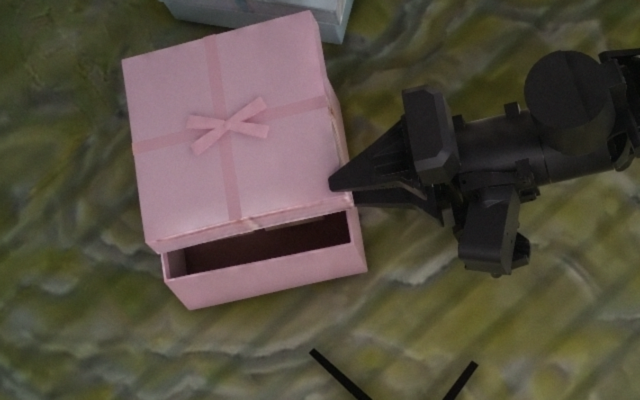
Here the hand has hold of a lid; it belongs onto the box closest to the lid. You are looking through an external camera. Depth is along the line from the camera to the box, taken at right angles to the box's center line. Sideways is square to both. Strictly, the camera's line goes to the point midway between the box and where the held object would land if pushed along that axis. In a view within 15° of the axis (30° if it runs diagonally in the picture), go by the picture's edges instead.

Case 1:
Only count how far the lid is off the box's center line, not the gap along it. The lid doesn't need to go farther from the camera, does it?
No, it doesn't.
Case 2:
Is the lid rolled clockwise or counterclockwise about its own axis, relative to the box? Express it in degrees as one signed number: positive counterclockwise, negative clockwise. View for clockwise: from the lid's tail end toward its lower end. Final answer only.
1
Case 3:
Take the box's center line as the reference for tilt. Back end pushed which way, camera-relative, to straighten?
Toward the camera.
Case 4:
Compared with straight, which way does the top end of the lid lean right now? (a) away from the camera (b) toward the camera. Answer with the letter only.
a
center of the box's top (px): (244, 173)
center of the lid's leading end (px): (240, 138)
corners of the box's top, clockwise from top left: (138, 105), (324, 65), (354, 244), (162, 283)
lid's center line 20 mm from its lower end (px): (233, 129)
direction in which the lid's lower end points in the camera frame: [0.23, 0.31, 0.92]
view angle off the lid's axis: 25°
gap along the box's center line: 11 mm
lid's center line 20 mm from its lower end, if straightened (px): (235, 129)
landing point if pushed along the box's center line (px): (243, 143)
